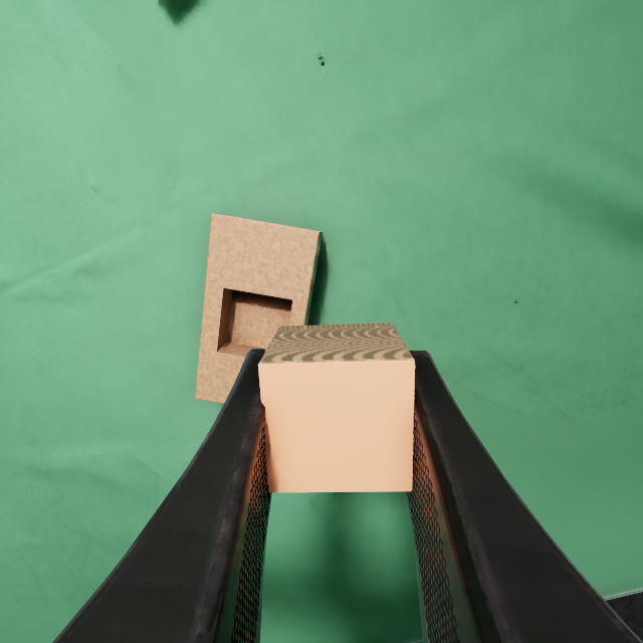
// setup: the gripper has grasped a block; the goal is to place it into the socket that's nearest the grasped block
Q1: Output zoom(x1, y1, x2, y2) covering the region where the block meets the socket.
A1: zoom(200, 180, 570, 550)
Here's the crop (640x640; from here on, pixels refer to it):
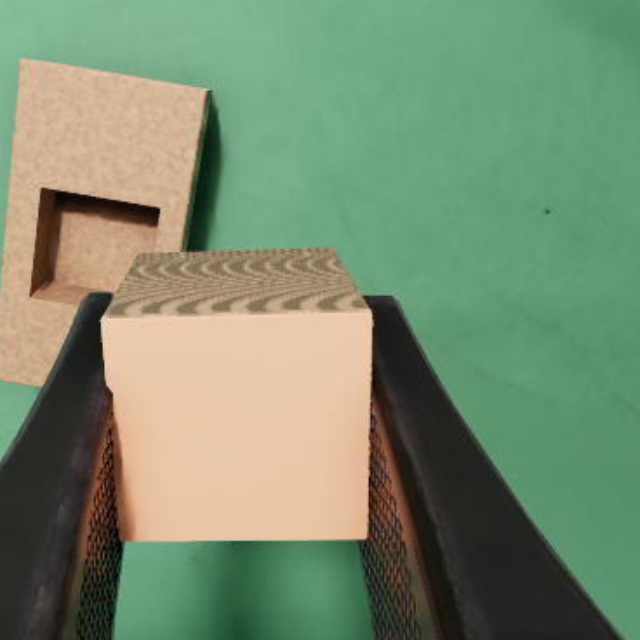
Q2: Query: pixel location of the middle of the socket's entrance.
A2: x=93, y=253
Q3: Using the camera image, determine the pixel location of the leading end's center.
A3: x=237, y=338
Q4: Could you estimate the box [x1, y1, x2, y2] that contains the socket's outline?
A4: [29, 187, 160, 317]
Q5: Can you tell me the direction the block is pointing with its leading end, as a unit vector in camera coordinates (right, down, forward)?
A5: [0.04, -0.24, 0.97]
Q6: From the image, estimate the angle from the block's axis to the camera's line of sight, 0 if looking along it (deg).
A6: 22
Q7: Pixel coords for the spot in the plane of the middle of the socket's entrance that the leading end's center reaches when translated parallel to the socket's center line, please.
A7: x=238, y=227
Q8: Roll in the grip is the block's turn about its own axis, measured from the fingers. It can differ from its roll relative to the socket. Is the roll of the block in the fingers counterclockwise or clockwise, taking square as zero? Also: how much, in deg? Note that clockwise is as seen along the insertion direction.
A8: 2° counterclockwise
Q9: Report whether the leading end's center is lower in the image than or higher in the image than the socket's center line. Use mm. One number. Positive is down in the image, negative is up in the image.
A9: -8.2
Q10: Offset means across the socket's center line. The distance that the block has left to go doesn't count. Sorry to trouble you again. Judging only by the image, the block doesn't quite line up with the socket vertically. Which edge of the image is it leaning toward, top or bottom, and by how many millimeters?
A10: Top, 8.2 mm
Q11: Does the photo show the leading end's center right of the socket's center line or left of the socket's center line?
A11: Right
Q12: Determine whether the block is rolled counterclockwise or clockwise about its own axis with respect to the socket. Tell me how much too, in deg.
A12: 12° counterclockwise
